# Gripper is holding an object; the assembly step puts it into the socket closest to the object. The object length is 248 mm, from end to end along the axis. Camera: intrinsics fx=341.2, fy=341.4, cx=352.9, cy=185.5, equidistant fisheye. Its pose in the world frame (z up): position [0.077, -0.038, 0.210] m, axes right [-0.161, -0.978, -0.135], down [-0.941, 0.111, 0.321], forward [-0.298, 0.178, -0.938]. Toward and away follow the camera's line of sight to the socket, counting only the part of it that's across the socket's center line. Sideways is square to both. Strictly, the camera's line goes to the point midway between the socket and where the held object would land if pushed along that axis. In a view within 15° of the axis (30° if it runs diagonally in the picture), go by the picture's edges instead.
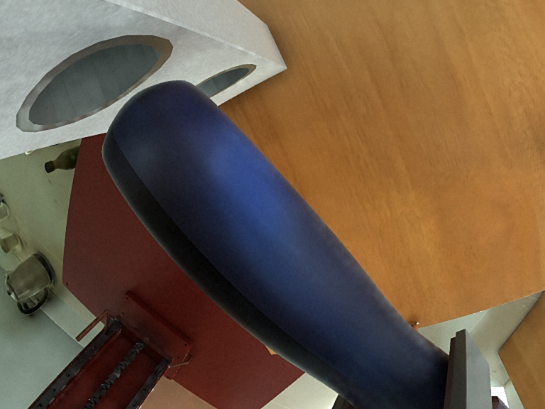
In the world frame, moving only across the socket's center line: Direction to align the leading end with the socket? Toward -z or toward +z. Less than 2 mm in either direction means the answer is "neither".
+z
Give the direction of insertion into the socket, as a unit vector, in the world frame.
[0.96, 0.27, 0.00]
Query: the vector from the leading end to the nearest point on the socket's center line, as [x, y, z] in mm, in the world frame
[-1.4, 5.0, 5.1]
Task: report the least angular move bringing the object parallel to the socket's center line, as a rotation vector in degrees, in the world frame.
[-2, 6, -12]
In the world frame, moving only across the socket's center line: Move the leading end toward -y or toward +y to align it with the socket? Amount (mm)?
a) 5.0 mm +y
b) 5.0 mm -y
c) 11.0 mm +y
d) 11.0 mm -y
a
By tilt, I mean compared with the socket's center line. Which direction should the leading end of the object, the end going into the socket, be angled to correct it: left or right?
right
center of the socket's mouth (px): x=94, y=86
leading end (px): x=134, y=105
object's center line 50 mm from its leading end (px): x=273, y=265
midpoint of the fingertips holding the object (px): x=417, y=369
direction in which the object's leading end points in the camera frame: [-0.61, -0.74, -0.28]
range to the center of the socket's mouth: 8.6 cm
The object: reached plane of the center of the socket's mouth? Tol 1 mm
no
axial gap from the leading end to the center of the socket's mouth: 8.7 mm
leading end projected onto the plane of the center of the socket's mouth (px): x=121, y=72
